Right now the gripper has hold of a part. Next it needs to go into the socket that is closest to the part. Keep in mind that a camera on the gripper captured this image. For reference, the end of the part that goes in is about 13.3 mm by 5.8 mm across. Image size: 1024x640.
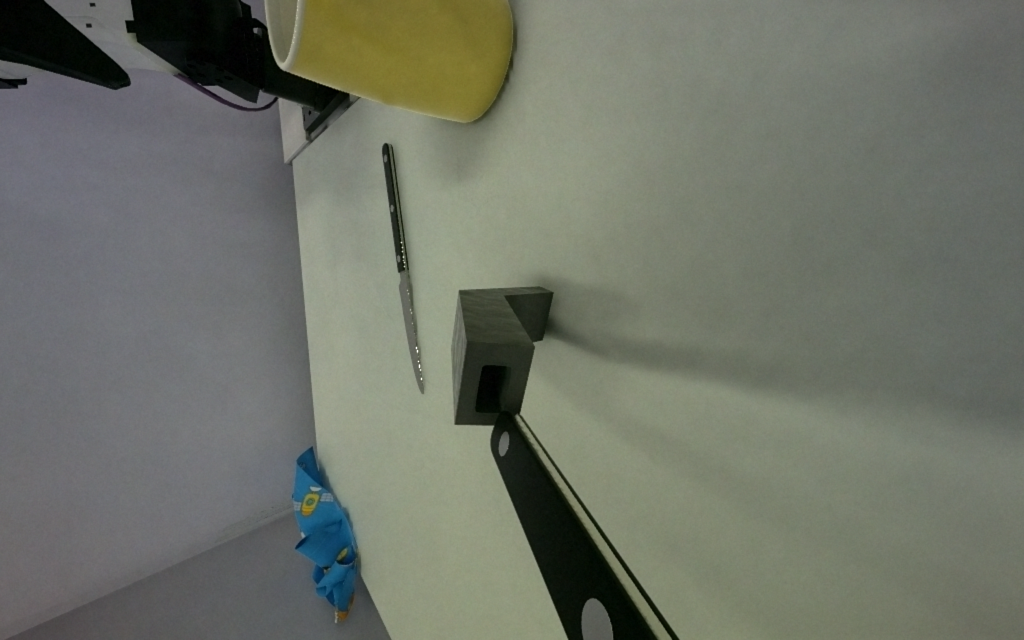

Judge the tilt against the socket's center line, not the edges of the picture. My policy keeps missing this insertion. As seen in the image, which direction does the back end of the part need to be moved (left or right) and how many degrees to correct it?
Left, 7.5 degrees
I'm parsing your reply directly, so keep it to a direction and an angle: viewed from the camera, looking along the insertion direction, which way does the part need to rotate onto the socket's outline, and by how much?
counterclockwise 13.9°
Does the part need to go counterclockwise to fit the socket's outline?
Yes
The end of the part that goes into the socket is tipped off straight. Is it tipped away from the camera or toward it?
away
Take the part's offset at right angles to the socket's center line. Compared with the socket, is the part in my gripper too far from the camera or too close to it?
It's too far from the camera.
